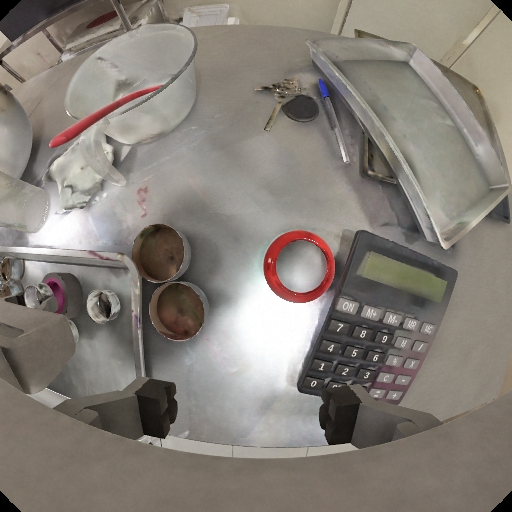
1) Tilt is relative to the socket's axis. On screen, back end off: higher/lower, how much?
Lower, 11°
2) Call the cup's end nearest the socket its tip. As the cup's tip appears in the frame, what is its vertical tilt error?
Tip tilted up
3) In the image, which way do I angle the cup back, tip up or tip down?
Tip down
